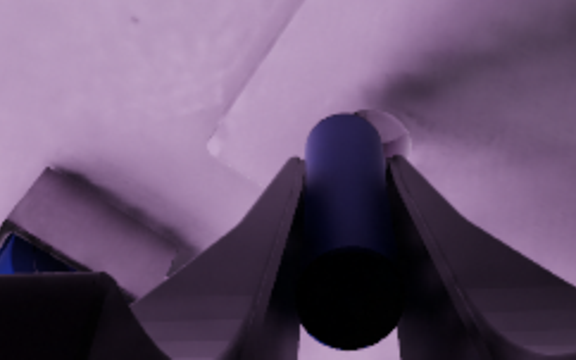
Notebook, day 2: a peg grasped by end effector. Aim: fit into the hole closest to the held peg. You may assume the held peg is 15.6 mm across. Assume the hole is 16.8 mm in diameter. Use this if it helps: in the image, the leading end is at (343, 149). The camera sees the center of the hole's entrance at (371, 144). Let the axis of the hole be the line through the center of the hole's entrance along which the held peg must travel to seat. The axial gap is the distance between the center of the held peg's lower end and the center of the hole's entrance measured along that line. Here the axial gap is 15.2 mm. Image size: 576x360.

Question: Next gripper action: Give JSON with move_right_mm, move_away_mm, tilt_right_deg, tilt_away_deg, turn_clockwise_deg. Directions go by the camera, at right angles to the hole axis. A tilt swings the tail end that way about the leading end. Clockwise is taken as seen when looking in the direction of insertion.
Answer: {"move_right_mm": 5.6, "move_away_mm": 7.6, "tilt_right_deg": -7, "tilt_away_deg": 11, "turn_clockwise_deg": 0}
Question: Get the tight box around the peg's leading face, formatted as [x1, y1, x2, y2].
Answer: [304, 112, 382, 186]
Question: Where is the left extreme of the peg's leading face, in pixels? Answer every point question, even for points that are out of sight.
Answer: (305, 143)
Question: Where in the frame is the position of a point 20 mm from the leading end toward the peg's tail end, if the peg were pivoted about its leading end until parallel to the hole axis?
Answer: (329, 215)
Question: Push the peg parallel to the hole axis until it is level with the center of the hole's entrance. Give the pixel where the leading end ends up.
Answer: (352, 109)
